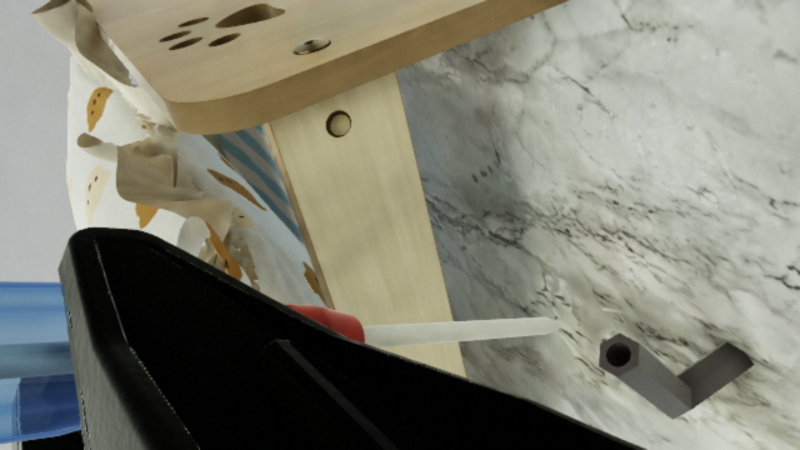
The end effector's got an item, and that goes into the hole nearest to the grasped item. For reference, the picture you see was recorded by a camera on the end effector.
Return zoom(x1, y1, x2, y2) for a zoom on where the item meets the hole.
zoom(480, 240, 650, 410)
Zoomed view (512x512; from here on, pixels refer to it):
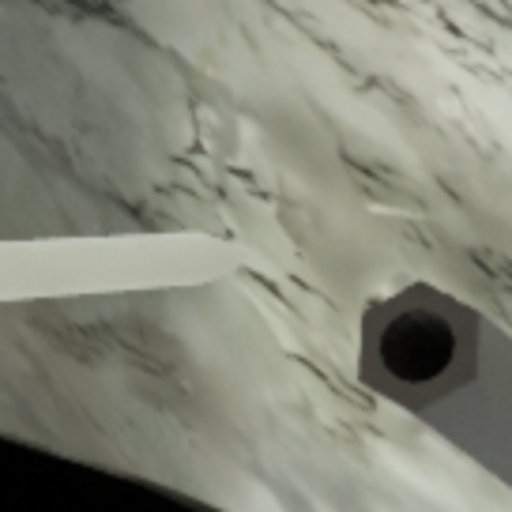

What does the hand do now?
Swing the item's back end 9.4° to the right and 20.6° toward the top of the picture, pivoting on its leading end. Move the item 3 mm to the right and 2 mm toward the top of the picture. Then guide it straight in.
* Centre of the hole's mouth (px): [416, 345]
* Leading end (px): [244, 255]
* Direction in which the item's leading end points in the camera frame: [0.70, 0.07, 0.72]
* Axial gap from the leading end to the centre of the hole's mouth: 34 mm
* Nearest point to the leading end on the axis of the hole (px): [273, 229]
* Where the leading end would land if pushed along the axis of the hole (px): [389, 368]
